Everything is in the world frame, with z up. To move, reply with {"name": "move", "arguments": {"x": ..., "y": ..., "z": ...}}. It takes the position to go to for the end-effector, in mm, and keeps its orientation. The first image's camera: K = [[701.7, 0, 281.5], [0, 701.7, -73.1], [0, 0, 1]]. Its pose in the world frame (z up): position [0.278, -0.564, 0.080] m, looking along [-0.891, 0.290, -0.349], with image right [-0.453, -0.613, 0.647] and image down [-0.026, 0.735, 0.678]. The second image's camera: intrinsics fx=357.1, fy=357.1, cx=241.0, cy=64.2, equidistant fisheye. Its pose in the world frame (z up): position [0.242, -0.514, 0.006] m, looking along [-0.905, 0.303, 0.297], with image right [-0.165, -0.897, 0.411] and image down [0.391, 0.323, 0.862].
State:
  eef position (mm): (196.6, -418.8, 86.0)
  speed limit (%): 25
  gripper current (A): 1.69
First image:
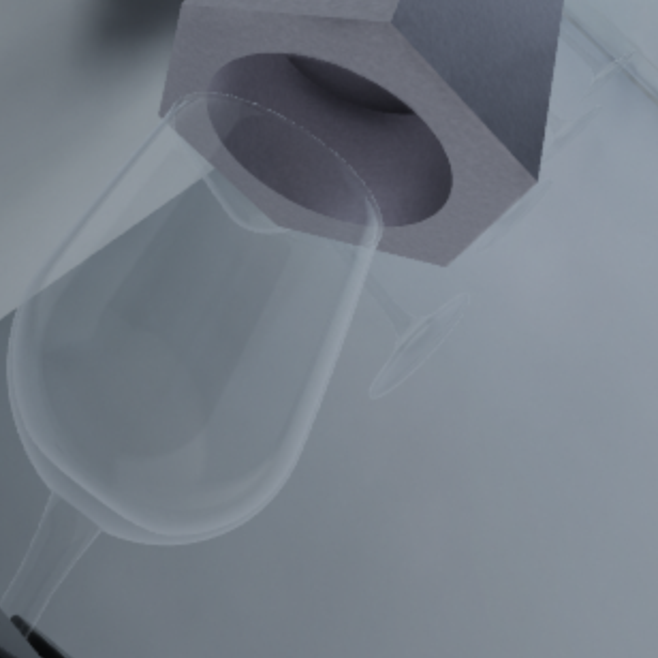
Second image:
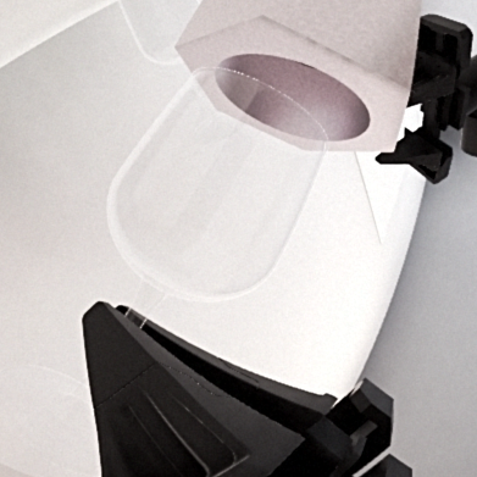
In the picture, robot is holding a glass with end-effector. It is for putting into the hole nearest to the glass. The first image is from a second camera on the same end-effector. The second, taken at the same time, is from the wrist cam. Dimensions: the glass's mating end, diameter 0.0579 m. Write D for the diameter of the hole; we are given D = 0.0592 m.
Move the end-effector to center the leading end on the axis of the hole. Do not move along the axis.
{"name": "move", "arguments": {"x": 197.0, "y": -425.2, "z": 92.6}}
